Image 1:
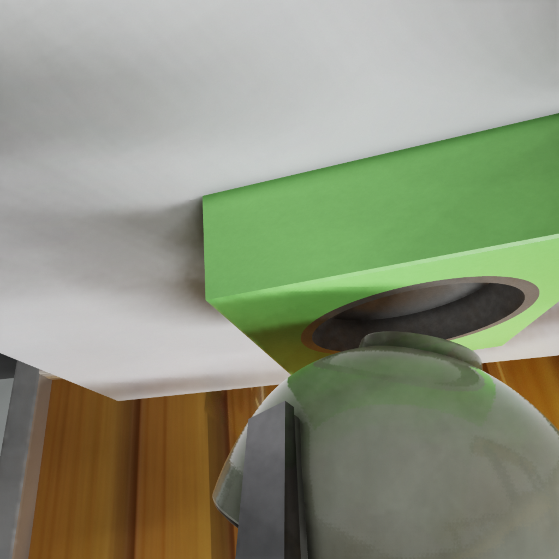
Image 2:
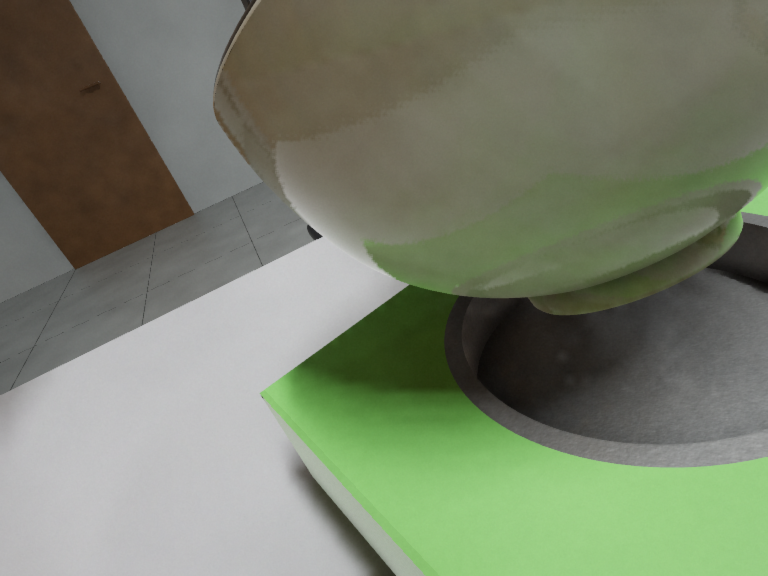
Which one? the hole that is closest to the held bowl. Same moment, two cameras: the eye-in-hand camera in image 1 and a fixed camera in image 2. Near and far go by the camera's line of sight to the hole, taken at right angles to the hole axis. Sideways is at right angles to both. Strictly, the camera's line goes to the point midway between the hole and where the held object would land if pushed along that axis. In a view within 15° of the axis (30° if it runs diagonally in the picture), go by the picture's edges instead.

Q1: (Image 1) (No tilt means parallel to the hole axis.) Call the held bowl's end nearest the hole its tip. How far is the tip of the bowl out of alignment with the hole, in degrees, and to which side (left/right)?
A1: 21 degrees, right
